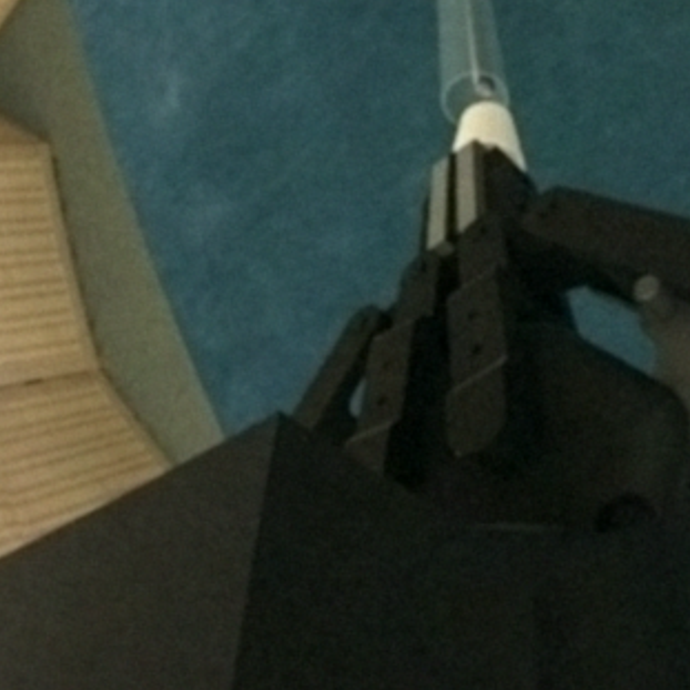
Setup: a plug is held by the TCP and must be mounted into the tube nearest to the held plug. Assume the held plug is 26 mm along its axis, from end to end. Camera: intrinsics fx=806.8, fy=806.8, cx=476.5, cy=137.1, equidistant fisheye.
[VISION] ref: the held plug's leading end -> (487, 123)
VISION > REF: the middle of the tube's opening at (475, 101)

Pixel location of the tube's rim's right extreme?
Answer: (505, 97)
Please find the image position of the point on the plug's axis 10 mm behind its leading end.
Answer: (486, 141)
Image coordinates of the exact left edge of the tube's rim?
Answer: (445, 104)
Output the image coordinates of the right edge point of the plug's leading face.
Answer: (512, 120)
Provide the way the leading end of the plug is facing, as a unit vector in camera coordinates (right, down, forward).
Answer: [0.01, -0.54, 0.84]
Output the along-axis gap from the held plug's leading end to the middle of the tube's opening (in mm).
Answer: 12.6
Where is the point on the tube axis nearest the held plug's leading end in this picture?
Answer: (477, 122)
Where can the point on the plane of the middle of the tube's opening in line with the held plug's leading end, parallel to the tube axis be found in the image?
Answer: (484, 101)
